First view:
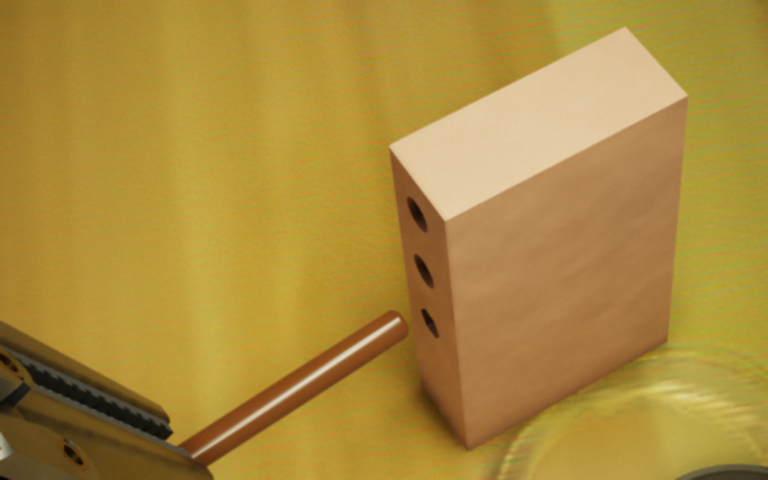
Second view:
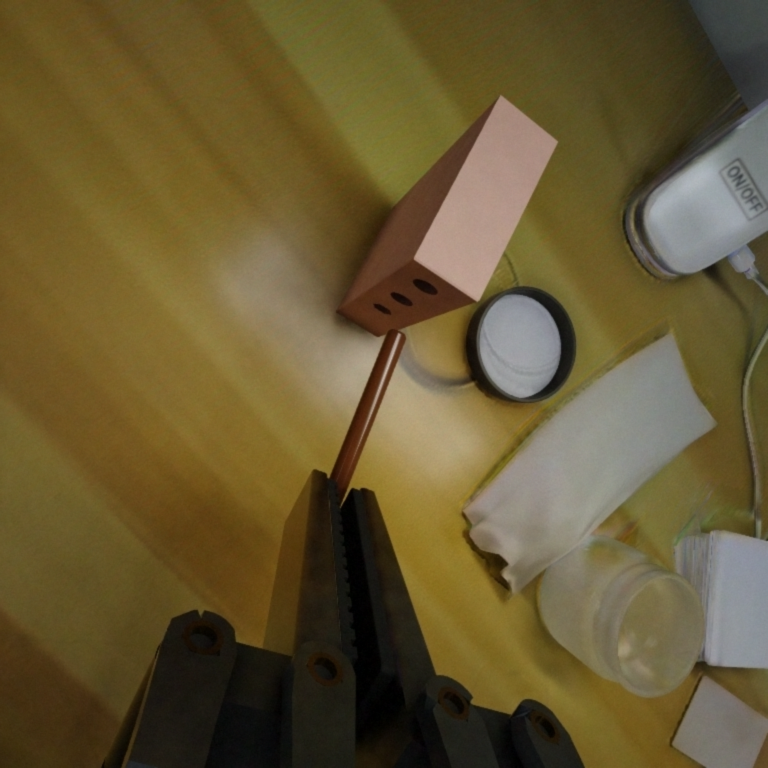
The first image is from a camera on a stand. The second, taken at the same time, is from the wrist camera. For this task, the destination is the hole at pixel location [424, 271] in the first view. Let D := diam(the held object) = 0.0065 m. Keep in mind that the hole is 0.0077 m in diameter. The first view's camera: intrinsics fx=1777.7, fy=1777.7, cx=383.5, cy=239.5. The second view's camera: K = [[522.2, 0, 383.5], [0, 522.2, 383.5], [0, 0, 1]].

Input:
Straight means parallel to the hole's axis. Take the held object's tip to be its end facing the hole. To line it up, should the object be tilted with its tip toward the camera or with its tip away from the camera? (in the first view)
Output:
Tilt it 3.7° with its tip toward the camera.
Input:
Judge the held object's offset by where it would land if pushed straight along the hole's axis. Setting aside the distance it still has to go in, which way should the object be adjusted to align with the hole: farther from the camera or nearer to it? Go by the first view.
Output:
Nearer
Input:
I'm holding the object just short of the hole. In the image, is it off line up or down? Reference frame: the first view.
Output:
down
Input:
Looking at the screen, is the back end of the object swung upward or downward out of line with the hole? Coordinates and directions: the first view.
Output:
downward
